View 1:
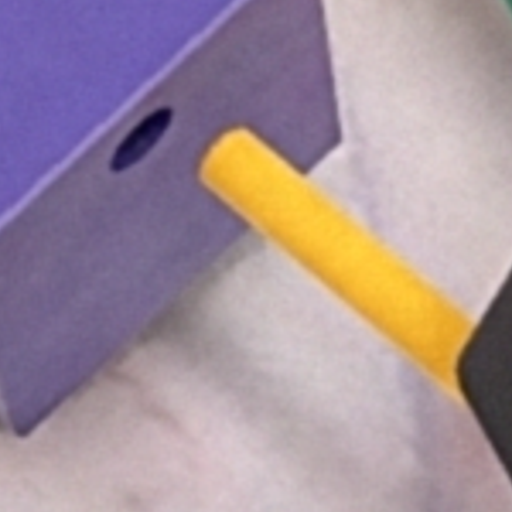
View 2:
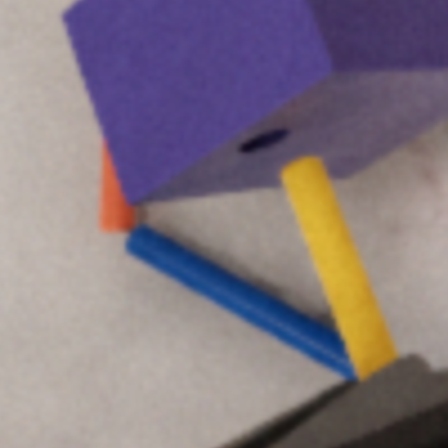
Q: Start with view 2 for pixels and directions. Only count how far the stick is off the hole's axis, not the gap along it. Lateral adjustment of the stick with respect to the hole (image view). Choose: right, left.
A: Left
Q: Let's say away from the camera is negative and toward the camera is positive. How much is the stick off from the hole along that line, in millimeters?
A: +1.9 mm
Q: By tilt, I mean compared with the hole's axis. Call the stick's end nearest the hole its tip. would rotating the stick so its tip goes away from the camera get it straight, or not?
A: no
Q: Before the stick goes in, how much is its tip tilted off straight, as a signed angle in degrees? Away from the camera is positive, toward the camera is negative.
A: +4°
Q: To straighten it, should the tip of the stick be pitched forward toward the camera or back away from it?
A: The tip should be pitched forward toward the camera.
